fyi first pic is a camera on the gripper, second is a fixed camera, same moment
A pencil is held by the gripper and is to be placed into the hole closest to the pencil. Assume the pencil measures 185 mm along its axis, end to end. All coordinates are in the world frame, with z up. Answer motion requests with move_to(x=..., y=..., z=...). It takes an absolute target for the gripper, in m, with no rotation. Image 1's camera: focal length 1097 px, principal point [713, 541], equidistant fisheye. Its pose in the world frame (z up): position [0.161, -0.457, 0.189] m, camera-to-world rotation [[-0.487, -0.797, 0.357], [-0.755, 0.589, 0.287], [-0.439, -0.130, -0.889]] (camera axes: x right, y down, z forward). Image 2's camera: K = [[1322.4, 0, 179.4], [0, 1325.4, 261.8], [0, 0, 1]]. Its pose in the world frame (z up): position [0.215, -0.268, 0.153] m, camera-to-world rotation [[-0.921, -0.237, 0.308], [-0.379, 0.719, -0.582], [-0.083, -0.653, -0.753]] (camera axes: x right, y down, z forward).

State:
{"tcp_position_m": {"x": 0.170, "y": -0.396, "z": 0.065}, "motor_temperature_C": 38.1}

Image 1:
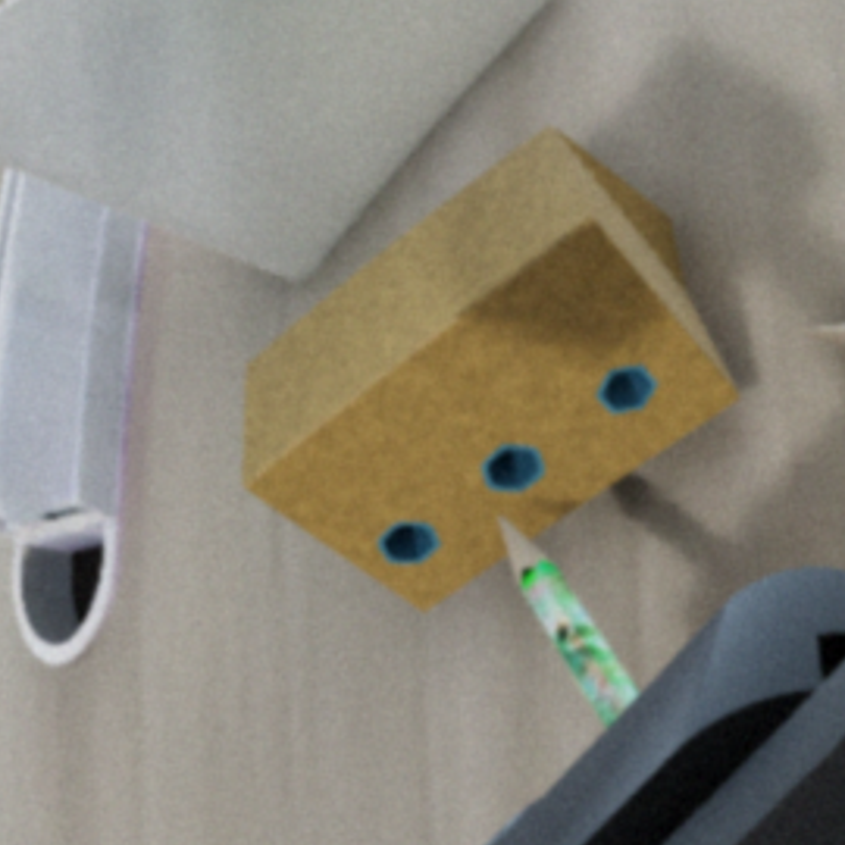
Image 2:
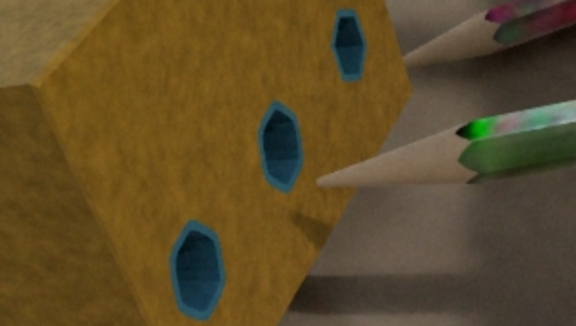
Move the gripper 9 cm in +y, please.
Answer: move_to(x=0.170, y=-0.306, z=0.065)

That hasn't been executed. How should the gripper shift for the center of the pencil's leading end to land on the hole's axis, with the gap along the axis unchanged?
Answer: move_to(x=0.170, y=-0.402, z=0.066)
